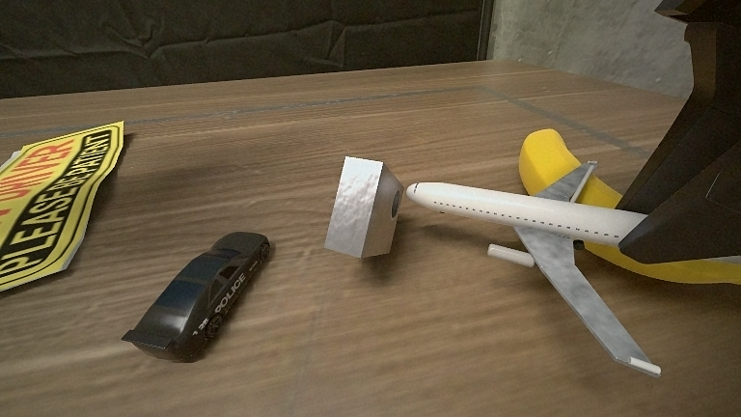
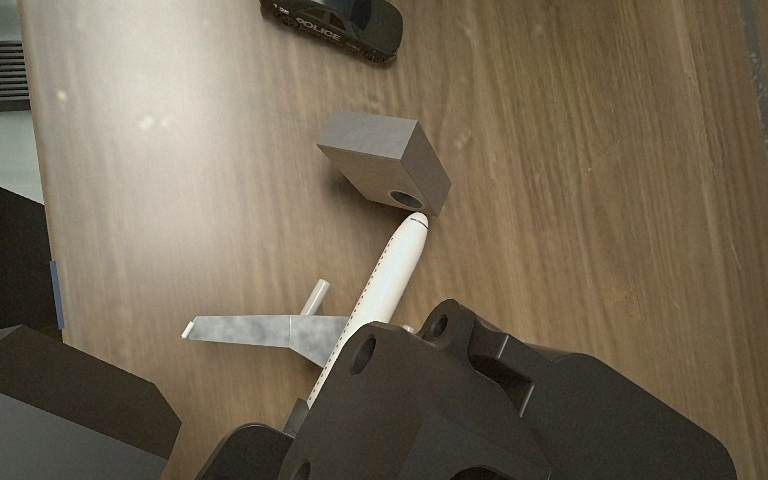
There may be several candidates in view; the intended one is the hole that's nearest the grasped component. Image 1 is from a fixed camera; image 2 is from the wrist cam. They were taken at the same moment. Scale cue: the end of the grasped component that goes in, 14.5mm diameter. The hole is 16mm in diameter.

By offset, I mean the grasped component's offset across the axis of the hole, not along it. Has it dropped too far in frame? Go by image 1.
No

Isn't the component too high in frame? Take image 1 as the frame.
Yes

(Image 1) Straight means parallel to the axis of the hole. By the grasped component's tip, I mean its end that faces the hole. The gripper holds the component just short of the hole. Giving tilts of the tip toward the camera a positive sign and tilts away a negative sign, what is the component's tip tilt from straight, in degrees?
-6°

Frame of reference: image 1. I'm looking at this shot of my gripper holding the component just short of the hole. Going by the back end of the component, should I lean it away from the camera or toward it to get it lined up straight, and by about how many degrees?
Away from the camera, 6°

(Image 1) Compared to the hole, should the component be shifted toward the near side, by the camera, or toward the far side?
Toward the near side, 3.8 mm.
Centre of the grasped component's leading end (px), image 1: (406, 190)
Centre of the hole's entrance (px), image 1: (395, 204)
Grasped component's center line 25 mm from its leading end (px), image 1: (450, 199)
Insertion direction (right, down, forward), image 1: [-0.93, -0.20, 0.31]
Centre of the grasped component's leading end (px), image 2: (422, 213)
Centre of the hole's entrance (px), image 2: (406, 199)
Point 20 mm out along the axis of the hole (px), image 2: (389, 238)
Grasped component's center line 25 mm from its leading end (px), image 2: (398, 261)
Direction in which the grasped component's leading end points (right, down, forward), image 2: [0.43, -0.85, 0.29]
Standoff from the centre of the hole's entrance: 0.0036 m
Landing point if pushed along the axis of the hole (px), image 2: (425, 206)
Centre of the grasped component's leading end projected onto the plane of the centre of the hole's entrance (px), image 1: (400, 189)
